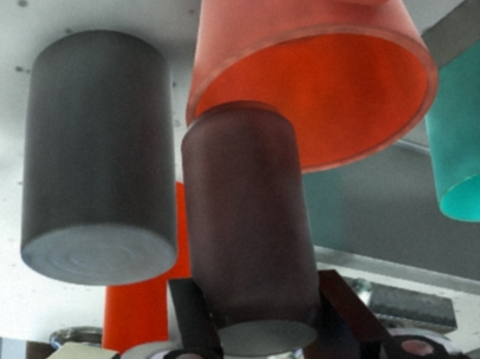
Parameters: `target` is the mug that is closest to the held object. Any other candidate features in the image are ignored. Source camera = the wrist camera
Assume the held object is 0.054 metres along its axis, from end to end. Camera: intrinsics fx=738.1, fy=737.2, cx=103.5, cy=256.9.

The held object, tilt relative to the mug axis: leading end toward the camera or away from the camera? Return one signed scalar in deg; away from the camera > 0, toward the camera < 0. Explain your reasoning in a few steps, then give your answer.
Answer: Leading end at [236, 130]
50 mm back along its center line: [258, 321]
If it were straight, that would be at [254, 323]
The difference has a component of 1.8 px toward the camera
At about 1.56 px/mm, that's 1.8 / 1.56 = 1.2 mm
Its back end leans asin(1.2 / 50) = 1° that way, so its leading end points away from the camera
So: 1
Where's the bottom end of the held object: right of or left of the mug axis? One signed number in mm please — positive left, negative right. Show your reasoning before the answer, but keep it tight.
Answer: Leading end at [236, 130], mug at [308, 112]
Gap along the axis ≈ 2.1 mm
Pushed straight in, it lands at [235, 123]
Its miss has a component of 73.5 px left
Scale that way ≈ 4.25 px/mm
Offset = 73.5 / 4.25 = 17.3 mm
So: 17.3
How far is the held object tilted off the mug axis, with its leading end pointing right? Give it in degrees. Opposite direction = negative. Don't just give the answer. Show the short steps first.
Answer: Leading end at [236, 130]
50 mm back along its center line: [258, 321]
If it were straight, that would be at [254, 323]
The difference has a component of 5.0 px right
At about 4.73 px/mm, that's 5.0 / 4.73 = 1.1 mm
Its back end leans asin(1.1 / 50) = 1° that way, so its leading end points left
So: -1
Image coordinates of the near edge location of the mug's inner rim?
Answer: [305, 37]
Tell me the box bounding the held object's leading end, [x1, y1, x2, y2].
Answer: [185, 98, 287, 159]
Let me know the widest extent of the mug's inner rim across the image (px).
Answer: 236
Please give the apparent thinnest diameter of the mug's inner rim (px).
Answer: 129
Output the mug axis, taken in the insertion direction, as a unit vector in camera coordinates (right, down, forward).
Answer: [0.00, -0.91, 0.42]
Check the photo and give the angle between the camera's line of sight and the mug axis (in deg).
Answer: 56
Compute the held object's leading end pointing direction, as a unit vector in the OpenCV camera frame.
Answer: [-0.02, -0.90, 0.44]
